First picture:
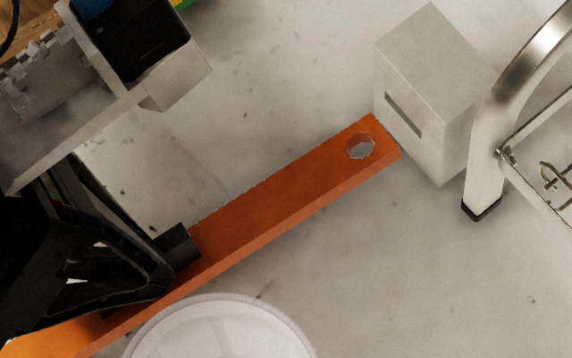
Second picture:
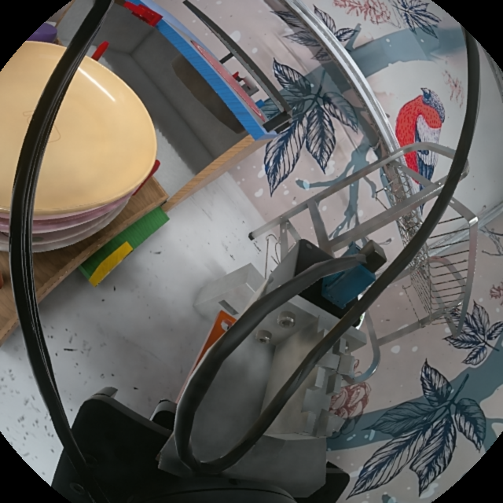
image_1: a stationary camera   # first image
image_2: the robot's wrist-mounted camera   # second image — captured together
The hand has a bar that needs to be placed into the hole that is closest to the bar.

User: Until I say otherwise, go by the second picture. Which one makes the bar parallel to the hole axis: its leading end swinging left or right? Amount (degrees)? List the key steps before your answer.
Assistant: Leading end at (229, 317)
20 mm back along its center line: (223, 331)
If it were straight, that would be at (225, 332)
The difference has a component of 2.3 px left
At about 1.01 px/mm, that's 2.3 / 1.01 = 2.3 mm
Its tail end leans asin(2.3 / 20) = 7° that way, so its leading end points right
=> Left, 7 degrees
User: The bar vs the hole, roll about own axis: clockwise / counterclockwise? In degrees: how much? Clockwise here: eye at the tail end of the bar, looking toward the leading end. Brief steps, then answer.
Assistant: Across its leading end, its midline runs from (219, 311) to (238, 323)
Matched to the hole, that would run from (222, 309) to (236, 324)
So it's rolled about 18° counterclockwise
=> Counterclockwise, 18 degrees
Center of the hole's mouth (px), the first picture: (402, 115)
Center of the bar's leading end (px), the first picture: (386, 134)
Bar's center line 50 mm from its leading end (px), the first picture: (290, 195)
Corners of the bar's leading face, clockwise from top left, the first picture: (370, 111), (398, 146), (402, 157), (374, 122)
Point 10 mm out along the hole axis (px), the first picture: (385, 128)
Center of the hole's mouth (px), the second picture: (228, 308)
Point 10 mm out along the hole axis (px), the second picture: (226, 315)
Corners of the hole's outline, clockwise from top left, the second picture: (217, 302), (224, 299), (239, 313), (232, 315)
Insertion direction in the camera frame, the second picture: [0.13, -0.57, 0.81]
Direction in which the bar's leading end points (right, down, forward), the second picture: [0.24, -0.51, 0.83]
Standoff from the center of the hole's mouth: 11.6 mm
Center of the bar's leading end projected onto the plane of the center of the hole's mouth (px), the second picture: (231, 309)
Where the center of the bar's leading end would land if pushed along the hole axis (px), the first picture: (407, 118)
